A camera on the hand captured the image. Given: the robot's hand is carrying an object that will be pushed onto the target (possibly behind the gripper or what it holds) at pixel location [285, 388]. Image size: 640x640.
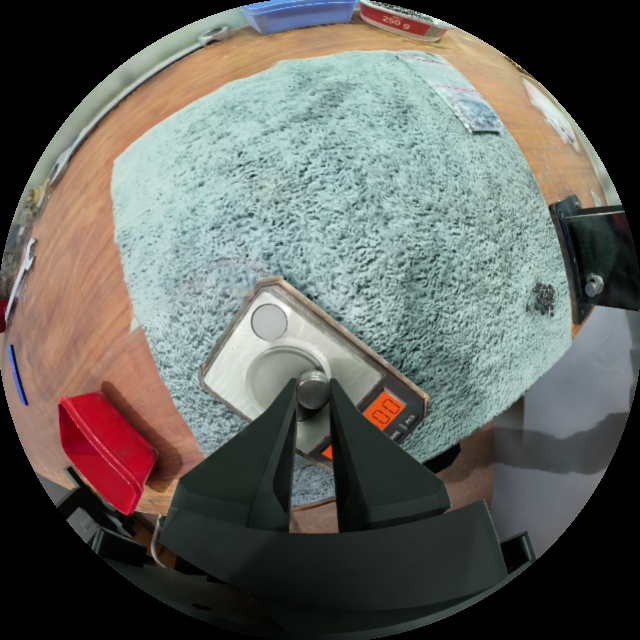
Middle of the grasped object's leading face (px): [313, 384]
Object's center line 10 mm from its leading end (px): [313, 394]
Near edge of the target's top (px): [292, 347]
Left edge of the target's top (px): [245, 378]
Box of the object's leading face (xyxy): [297, 369, 330, 398]
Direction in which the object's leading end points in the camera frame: [-0.01, -0.17, 0.99]
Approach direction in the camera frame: [-0.01, -0.12, 0.99]
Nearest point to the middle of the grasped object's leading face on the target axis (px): [284, 390]
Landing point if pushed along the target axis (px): [313, 382]
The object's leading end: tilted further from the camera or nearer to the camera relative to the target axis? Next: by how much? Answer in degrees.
Nearer, 3 degrees
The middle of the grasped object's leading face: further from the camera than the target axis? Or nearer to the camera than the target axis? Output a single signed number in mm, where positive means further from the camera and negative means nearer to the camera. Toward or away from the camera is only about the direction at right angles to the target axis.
-6.5
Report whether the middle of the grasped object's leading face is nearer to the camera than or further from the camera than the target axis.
Nearer
